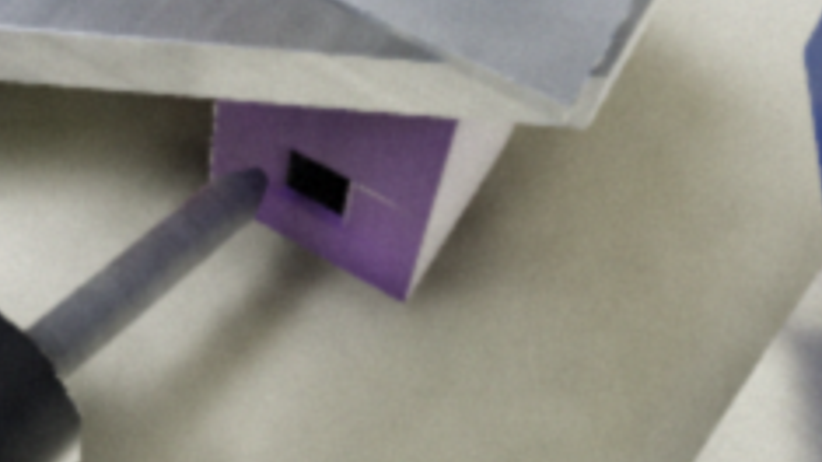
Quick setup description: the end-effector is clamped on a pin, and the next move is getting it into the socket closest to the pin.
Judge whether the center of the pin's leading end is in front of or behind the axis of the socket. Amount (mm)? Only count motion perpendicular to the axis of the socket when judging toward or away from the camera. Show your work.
Leading end at [261, 175], socket at [314, 186]
Gap along the axis ≈ 3.8 mm
Pushed straight in, it lands at [284, 147]
Its miss has a component of 12.2 px toward the viewer
Scale that way ≈ 6.1 px/mm
Offset = 12.2 / 6.1 = 2.0 mm
Answer: 2.0 mm in front
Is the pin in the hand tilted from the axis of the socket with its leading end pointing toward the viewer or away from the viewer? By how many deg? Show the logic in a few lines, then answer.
If it were straight, the pin would be seen about 58° from end-on
It's seen about 55° from end-on
Its back end leans 58 - 55 = 3° toward the viewer, so its leading end points away from the viewer
Answer: 3 deg away
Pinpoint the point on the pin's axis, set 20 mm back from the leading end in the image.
[104, 306]
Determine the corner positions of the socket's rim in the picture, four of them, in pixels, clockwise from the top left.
[287, 149], [347, 180], [340, 222], [283, 191]
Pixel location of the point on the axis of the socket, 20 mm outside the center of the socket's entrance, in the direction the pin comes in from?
[191, 348]
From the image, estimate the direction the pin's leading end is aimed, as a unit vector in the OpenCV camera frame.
[0.67, -0.45, 0.59]
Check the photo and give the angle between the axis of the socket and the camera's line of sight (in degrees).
57
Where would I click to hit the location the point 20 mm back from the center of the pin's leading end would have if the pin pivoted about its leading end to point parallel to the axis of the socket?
[129, 341]
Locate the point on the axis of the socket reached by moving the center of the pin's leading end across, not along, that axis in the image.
[292, 214]
